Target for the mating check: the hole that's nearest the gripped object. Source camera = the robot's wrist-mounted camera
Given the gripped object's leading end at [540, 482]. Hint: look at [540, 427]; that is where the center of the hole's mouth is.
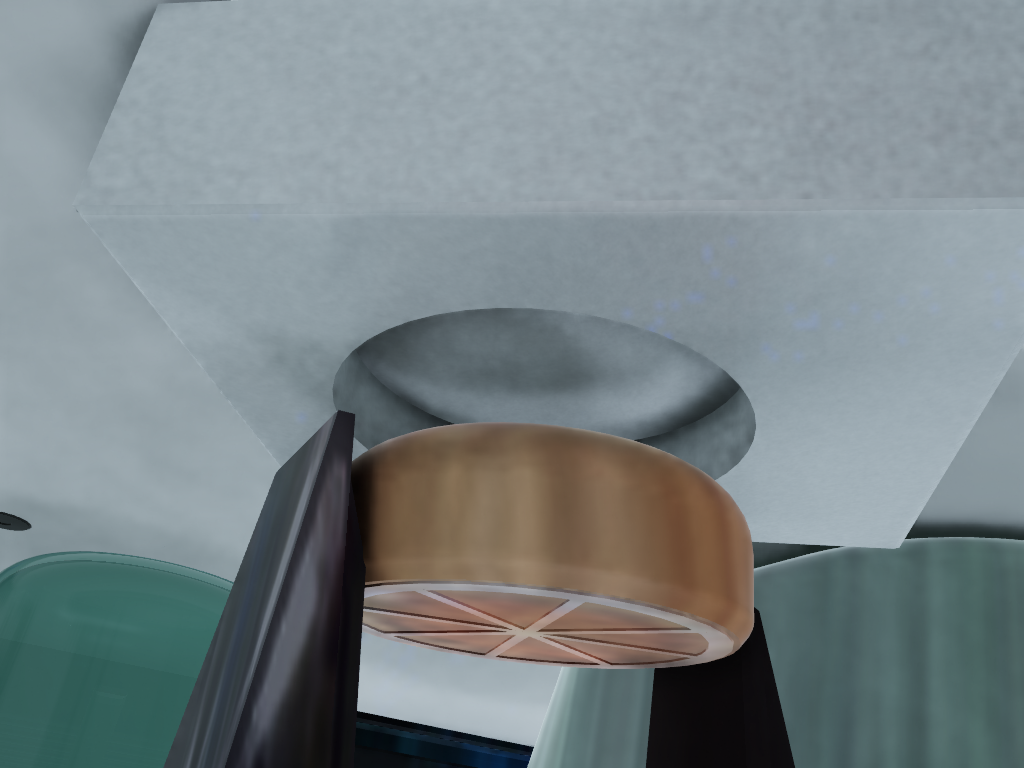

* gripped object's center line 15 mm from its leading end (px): [530, 591]
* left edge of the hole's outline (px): [334, 406]
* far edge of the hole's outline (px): [533, 506]
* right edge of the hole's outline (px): [750, 447]
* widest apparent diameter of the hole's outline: 424 px
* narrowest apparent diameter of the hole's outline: 196 px
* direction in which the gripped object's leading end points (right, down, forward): [0.10, -0.90, 0.42]
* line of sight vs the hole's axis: 63°
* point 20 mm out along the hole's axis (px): [527, 560]
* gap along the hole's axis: 9.7 mm
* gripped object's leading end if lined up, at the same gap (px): [534, 489]
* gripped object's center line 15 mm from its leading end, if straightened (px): [530, 589]
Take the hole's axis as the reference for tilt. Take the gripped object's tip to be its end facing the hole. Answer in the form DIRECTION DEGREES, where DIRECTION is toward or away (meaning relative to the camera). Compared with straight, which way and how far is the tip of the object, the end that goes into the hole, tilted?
toward 5
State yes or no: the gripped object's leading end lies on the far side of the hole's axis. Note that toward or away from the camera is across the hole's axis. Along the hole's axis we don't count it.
no
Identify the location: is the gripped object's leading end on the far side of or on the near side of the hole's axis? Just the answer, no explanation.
near side
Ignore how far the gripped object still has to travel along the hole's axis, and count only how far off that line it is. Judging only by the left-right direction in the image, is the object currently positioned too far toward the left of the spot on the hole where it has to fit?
No
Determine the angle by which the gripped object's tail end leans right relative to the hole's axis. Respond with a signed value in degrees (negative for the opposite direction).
0
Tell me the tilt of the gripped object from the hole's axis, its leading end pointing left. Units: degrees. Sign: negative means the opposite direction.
0
